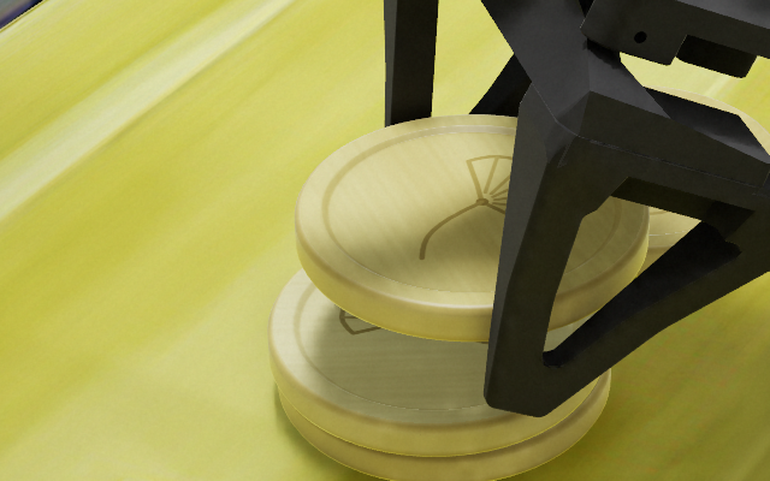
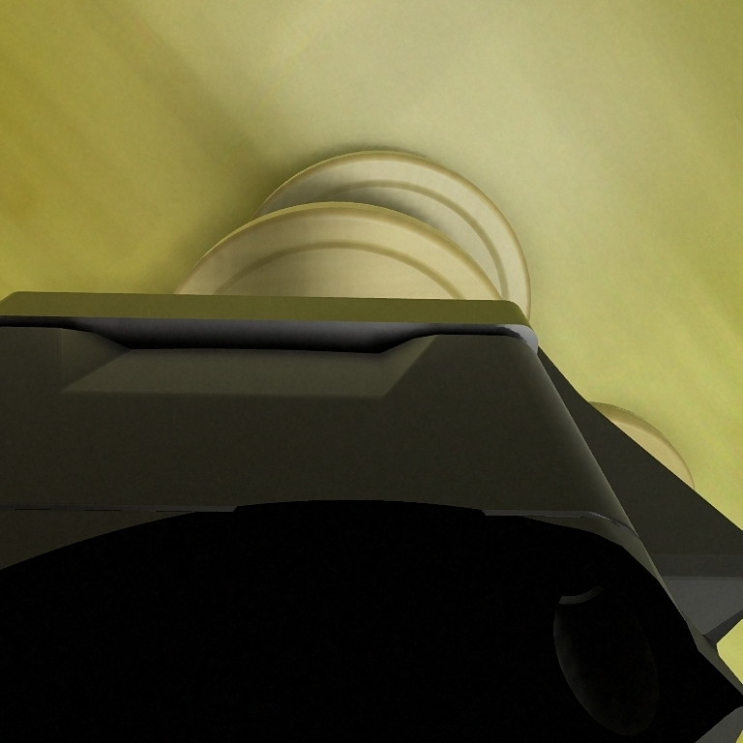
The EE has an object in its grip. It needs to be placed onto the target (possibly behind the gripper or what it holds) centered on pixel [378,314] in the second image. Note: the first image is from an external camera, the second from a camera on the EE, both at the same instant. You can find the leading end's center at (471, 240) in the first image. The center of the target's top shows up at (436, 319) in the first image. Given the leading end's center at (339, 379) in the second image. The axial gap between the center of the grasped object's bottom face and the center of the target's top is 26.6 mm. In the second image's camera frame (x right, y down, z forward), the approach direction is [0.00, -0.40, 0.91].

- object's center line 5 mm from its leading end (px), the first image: (471, 221)
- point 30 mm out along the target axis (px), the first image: (434, 211)
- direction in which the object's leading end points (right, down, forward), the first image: [0.02, 0.82, 0.57]
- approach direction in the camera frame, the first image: [0.03, 0.82, 0.58]
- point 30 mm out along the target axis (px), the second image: (379, 361)
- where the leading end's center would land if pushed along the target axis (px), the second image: (344, 336)
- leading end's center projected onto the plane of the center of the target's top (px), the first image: (472, 336)
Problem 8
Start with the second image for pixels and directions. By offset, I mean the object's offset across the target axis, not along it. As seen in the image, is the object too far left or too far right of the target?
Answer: Too far left
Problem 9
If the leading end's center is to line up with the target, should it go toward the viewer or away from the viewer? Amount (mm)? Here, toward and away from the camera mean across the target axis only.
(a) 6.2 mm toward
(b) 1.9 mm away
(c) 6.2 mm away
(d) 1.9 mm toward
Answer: a
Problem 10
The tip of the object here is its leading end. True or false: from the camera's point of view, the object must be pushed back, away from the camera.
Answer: False
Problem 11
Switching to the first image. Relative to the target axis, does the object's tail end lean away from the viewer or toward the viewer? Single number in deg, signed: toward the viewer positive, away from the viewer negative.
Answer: -1
